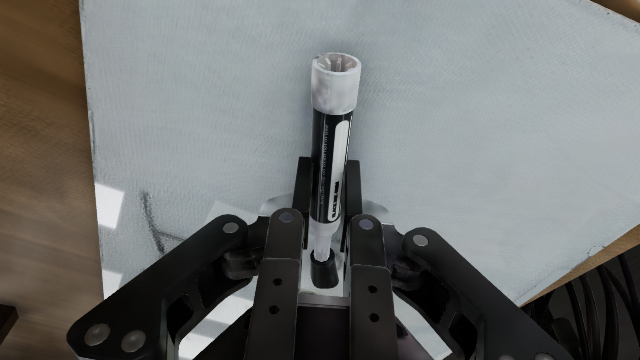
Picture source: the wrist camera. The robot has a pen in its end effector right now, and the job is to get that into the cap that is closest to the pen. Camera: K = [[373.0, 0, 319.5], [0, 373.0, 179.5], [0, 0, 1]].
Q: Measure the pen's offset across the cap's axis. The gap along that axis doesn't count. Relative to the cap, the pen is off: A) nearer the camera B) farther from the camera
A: A
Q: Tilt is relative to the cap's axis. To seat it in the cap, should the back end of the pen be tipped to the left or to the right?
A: left
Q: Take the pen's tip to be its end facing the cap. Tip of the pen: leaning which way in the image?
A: Left
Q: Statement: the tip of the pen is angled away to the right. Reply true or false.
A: false
